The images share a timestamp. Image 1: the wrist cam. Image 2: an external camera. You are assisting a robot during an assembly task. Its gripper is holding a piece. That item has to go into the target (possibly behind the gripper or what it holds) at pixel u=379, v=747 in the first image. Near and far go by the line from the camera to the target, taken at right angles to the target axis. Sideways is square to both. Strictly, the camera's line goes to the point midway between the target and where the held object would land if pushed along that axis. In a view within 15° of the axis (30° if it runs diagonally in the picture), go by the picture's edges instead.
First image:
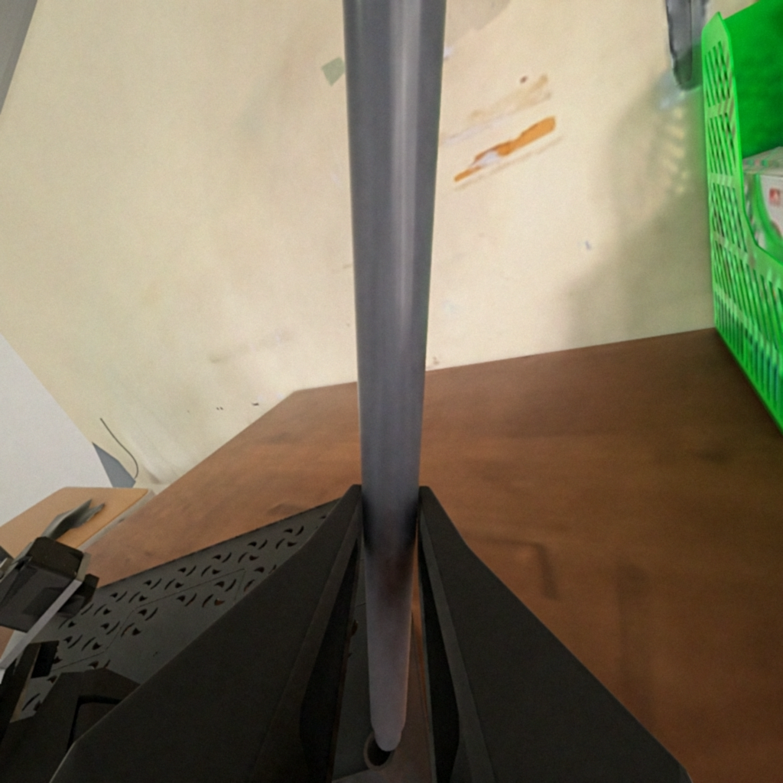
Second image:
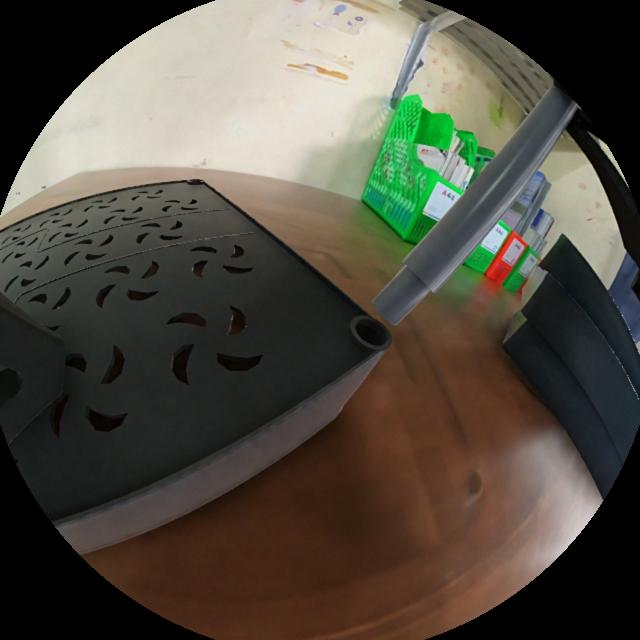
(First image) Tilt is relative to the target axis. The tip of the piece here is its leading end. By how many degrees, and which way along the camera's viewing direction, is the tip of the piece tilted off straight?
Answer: 19° away from the camera

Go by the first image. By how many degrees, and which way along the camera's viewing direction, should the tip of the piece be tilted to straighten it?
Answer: 19° toward the camera

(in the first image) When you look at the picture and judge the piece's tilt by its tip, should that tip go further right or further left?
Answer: The tip should go further right.

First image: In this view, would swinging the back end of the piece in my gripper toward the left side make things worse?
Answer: No

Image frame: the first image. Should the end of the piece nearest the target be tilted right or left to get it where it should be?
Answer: right

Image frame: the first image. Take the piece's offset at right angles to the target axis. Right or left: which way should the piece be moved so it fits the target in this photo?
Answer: left

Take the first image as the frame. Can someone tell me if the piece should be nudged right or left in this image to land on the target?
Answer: It should be nudged left.

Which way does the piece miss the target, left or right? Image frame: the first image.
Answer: right
